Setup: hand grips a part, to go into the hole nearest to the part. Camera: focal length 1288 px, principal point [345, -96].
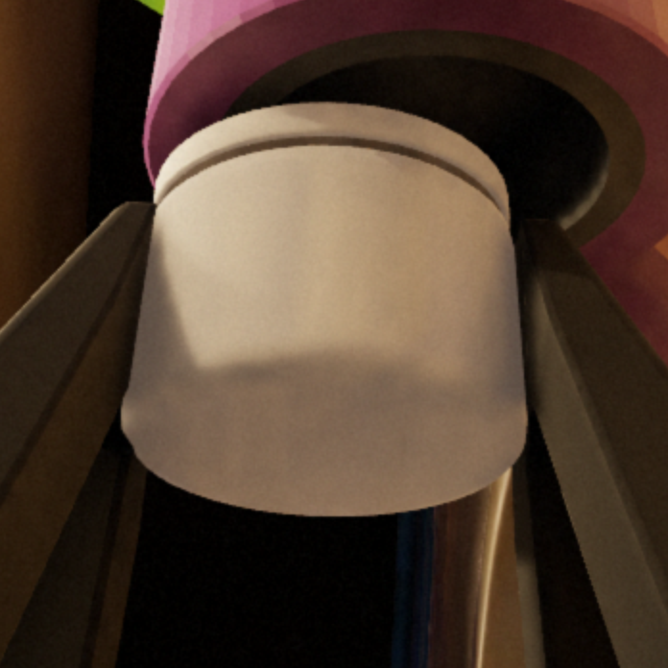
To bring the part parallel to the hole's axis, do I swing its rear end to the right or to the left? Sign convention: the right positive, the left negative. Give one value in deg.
0
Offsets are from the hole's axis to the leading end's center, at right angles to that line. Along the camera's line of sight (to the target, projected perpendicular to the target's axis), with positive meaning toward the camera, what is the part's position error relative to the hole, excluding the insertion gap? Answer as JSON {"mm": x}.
{"mm": -1.3}
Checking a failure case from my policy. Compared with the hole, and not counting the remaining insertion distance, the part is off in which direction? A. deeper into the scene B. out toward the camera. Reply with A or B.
A
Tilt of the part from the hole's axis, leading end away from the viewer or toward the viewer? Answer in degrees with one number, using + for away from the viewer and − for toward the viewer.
-3
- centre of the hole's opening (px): [427, 171]
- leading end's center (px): [331, 201]
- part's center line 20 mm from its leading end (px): [323, 432]
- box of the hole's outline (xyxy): [247, 54, 608, 267]
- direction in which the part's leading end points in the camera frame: [0.02, -0.72, 0.69]
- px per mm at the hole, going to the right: 11.4
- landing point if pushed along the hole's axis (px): [332, 178]
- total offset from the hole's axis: 8.4 mm
